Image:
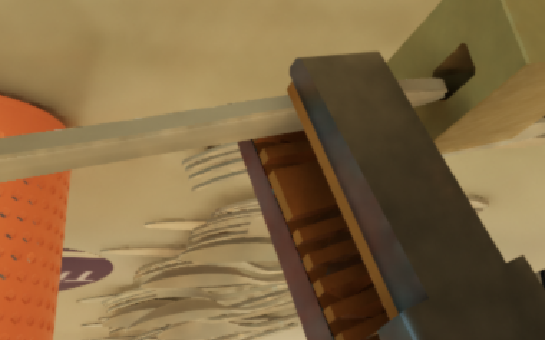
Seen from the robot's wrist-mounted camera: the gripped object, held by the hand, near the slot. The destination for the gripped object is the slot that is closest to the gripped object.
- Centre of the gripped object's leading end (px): (443, 89)
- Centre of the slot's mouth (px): (452, 73)
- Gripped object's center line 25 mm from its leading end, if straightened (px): (324, 107)
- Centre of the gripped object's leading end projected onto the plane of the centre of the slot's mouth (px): (452, 87)
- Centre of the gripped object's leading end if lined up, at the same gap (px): (443, 74)
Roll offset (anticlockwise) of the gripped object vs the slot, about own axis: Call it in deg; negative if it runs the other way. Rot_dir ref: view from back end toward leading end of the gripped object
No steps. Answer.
2
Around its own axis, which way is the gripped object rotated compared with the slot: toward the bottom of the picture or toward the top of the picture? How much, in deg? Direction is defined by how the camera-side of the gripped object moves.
2 degrees up
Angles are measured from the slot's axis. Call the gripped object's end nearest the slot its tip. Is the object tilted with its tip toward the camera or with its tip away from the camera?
It's tilted 12° with its tip away from the camera.
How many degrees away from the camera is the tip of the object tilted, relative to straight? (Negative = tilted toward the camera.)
12°
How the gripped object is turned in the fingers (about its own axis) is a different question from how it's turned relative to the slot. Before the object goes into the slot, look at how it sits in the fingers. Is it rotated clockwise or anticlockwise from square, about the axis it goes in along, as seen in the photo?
It's rotated clockwise from square.
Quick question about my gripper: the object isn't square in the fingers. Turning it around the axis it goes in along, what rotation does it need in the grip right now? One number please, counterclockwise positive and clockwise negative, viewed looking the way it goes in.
6°
